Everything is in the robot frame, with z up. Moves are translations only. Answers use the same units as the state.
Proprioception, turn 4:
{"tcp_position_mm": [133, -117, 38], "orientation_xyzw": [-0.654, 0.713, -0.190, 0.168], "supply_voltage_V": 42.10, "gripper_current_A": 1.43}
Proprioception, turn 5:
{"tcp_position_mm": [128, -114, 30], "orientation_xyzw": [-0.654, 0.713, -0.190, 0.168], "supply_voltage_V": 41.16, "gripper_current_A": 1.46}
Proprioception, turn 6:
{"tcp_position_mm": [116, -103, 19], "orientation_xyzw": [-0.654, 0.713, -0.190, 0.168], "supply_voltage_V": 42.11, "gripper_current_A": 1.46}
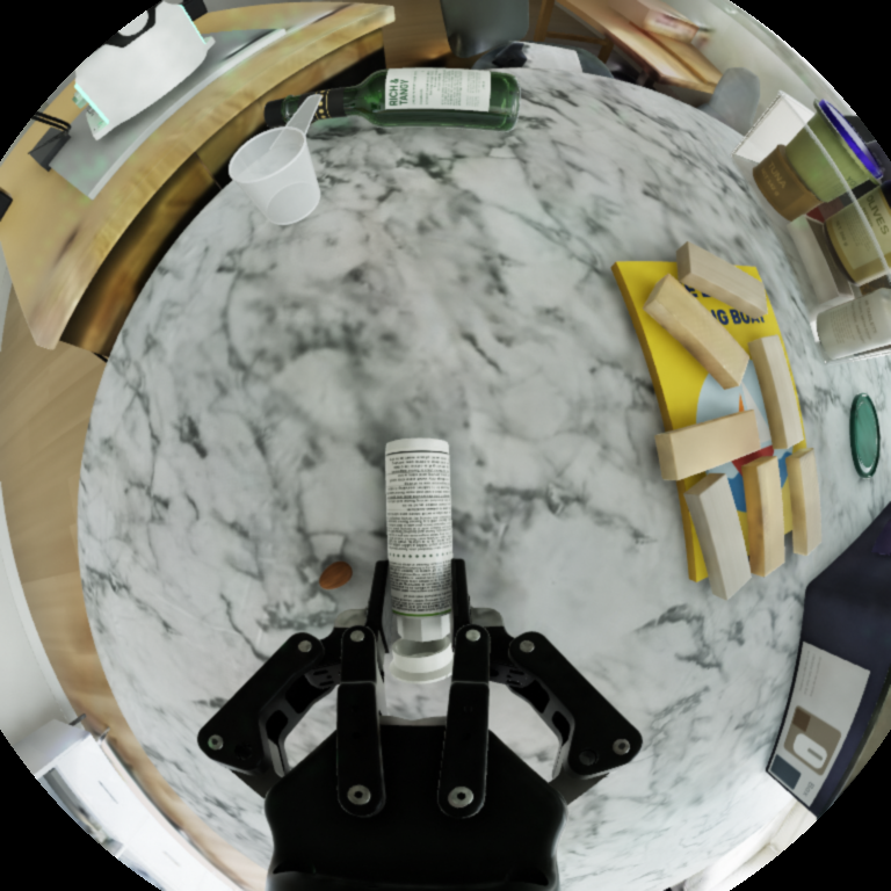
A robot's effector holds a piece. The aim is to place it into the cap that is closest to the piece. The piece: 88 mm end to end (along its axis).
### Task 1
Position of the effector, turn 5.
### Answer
[128, -114, 30]

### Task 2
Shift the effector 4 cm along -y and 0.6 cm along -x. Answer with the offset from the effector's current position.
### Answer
[-6, -40, 0]
